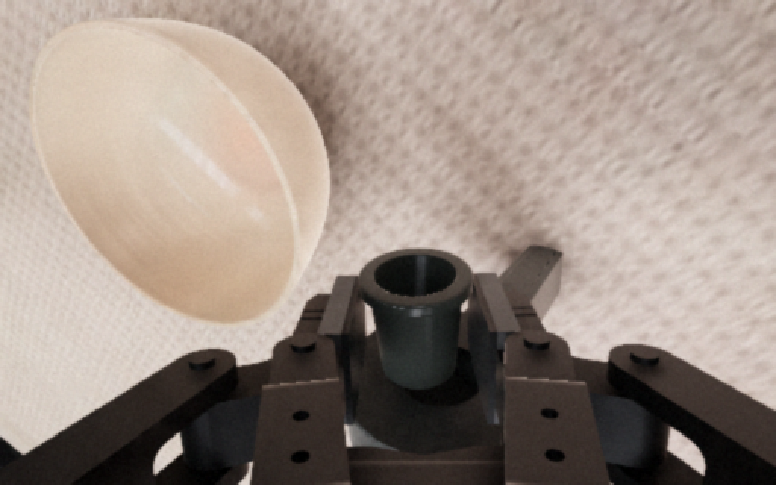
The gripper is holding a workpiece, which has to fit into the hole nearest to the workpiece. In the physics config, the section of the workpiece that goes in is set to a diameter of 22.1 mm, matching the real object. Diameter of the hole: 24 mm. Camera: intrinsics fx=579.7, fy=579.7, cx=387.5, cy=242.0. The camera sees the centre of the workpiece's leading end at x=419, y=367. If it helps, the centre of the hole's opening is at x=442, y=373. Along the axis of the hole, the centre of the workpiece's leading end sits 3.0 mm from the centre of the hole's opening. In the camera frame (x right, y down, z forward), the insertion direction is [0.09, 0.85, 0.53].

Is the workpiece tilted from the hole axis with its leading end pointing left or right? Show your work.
Leading end at x=419, y=367
30 mm back along its center line: x=415, y=275
If it were straight, that would be at x=412, y=280
The difference has a component of 3.1 px right
At about 3.92 px/mm, that's 3.1 / 3.92 = 0.8 mm
Its tail end leans asin(0.8 / 30) = 2° that way, so its leading end points left
Answer: left
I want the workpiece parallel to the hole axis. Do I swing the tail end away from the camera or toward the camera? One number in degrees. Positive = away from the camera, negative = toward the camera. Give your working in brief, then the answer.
If it were straight, the workpiece would be seen about 46° from end-on
It's seen about 50° from end-on
Its tail end leans 50 - 46 = 4° away from the camera, so its leading end points toward the camera
Answer: -4
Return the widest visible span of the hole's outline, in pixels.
85
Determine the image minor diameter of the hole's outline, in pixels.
61
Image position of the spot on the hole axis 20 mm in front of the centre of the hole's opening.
x=439, y=318
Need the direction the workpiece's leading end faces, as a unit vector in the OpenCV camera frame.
[0.06, 0.89, 0.46]
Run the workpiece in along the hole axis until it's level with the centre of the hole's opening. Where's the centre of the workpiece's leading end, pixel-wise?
x=419, y=374
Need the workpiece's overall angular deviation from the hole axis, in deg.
5
